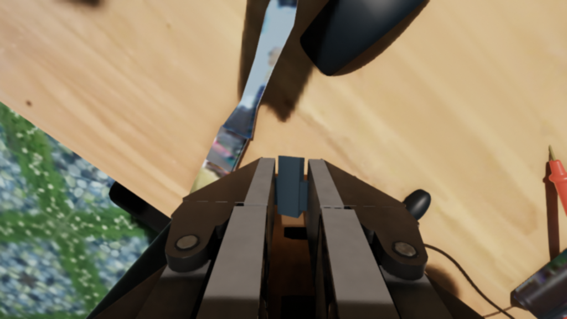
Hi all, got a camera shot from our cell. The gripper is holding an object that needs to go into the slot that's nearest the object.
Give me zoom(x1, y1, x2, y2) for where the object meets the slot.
zoom(240, 130, 420, 310)
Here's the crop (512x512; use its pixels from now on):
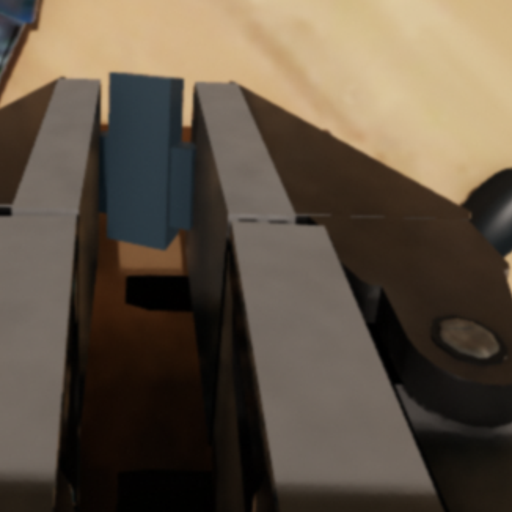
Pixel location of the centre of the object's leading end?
(142, 237)
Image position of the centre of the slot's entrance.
(185, 293)
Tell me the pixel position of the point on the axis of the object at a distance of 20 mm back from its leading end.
(146, 101)
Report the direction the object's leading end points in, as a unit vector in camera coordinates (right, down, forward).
[-0.02, 0.98, 0.18]
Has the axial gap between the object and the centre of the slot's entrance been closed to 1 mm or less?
No
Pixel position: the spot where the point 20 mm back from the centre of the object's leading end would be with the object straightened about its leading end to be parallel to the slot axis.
(145, 106)
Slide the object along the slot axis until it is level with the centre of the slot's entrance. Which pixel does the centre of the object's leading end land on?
(140, 317)
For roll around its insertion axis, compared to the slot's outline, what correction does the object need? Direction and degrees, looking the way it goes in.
Counterclockwise 24°
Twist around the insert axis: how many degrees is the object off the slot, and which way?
24°, clockwise
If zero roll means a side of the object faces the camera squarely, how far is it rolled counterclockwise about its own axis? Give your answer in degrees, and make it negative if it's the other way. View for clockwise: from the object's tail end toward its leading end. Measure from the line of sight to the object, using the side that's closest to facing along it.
-23
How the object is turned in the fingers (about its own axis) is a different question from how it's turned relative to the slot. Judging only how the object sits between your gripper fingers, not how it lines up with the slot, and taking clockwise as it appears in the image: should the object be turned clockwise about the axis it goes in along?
No
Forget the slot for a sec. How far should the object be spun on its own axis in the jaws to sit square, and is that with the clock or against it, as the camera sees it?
24 degrees against the clock
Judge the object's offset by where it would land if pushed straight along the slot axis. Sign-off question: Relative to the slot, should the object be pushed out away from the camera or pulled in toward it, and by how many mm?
Out away from the camera, 7 mm
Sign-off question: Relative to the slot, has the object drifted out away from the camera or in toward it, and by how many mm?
In toward the camera, 7 mm
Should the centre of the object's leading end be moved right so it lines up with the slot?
Yes
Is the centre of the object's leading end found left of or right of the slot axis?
Left
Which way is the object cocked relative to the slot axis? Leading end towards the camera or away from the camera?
Towards
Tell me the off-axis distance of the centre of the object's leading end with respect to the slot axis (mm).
9 mm
